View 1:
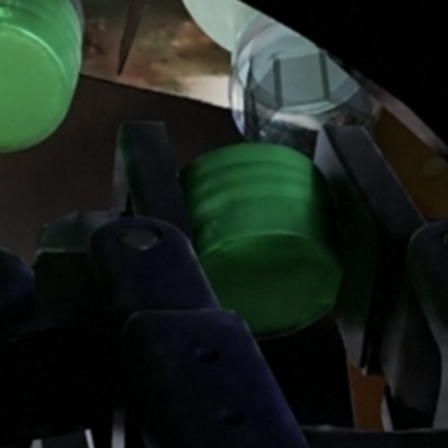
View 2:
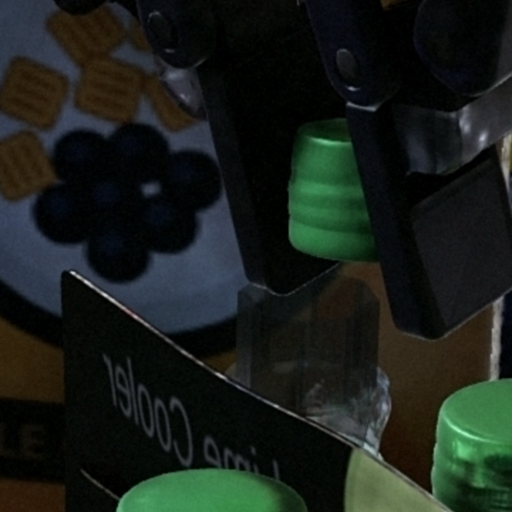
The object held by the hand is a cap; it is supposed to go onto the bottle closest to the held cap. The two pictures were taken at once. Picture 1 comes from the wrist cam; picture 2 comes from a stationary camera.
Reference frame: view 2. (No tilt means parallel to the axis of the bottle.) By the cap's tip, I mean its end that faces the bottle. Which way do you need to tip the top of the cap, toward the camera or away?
toward
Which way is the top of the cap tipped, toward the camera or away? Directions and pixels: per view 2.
away
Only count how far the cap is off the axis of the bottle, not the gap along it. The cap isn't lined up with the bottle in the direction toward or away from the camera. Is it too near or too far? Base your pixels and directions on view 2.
Too near
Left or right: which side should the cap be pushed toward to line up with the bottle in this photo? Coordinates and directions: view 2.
left
